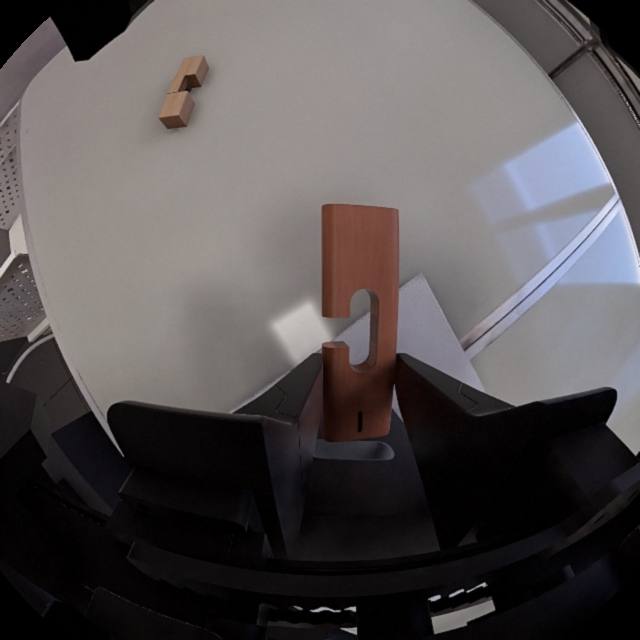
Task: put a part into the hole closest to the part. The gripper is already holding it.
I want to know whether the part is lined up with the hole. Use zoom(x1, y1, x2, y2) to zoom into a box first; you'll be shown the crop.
zoom(170, 140, 540, 510)
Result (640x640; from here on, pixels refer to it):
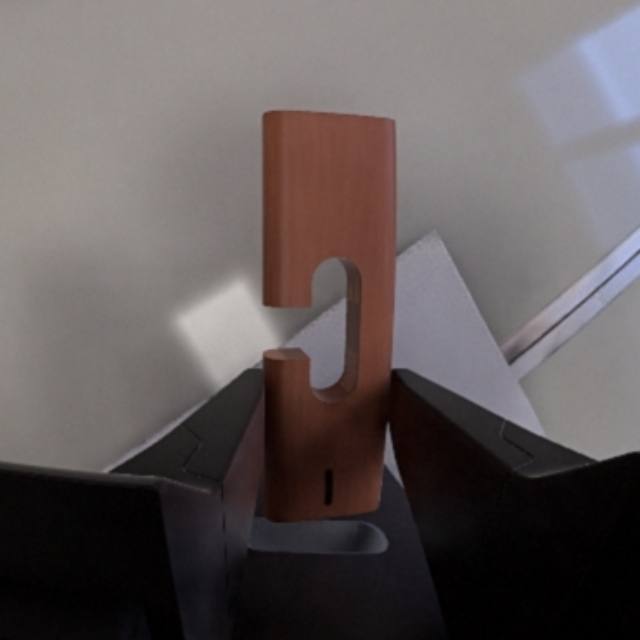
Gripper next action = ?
Swing the part's back end 5° right and 6° away from the camera, pivoting on its leading end. Roll it 6° clockwise, as seen from its back end. Then slide it straight in.
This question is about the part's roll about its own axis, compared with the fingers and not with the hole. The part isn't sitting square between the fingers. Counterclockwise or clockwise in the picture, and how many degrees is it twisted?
Counterclockwise, 9°
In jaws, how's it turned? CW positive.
-9°
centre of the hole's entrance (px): [313, 535]
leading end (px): [321, 507]
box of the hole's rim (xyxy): [244, 518, 382, 552]
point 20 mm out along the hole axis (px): [325, 463]
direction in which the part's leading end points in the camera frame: [0.00, 0.99, 0.16]
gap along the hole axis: 9 mm
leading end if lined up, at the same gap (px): [319, 506]
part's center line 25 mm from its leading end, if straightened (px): [337, 410]
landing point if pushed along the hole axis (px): [316, 537]
